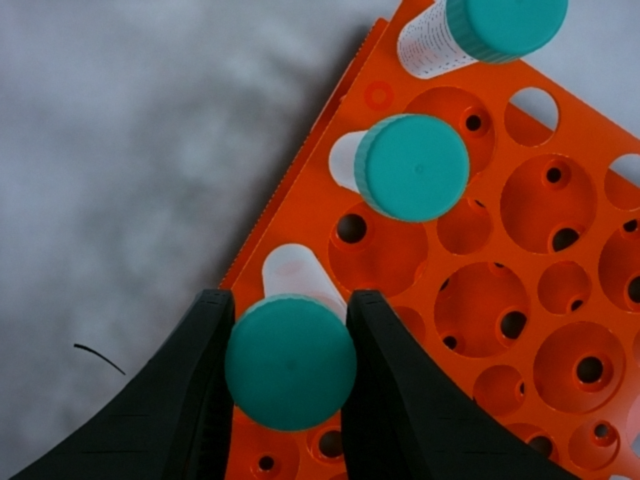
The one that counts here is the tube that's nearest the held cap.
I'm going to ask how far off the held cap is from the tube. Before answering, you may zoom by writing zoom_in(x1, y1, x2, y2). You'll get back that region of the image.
zoom_in(150, 220, 410, 480)
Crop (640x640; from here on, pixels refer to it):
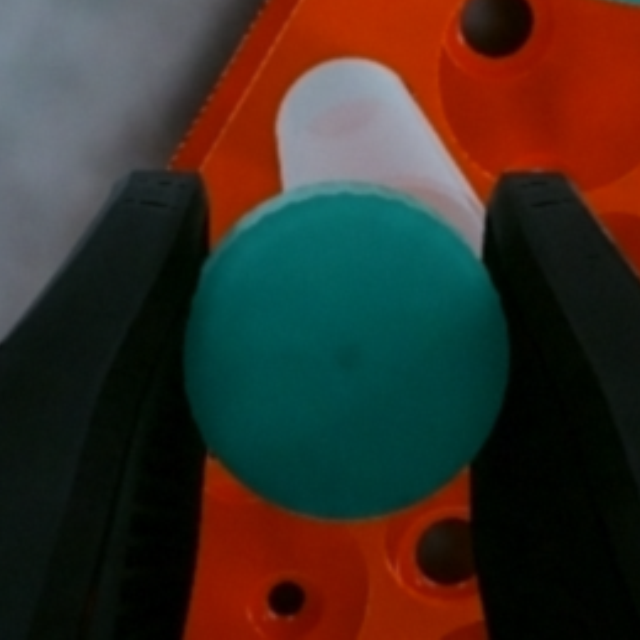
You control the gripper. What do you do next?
Swing the held cap's rear end 11.3° further from the camera, pivoting on its leading end. Shift the held cap 5 mm to the right and 2 mm further from the camera. Then push it straight on.
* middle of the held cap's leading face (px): [342, 337]
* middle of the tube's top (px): [402, 281]
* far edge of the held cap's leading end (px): [386, 489]
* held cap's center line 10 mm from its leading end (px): [347, 356]
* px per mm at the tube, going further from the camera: 12.4
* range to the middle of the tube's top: 12.9 cm
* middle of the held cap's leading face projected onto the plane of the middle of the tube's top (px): [329, 271]
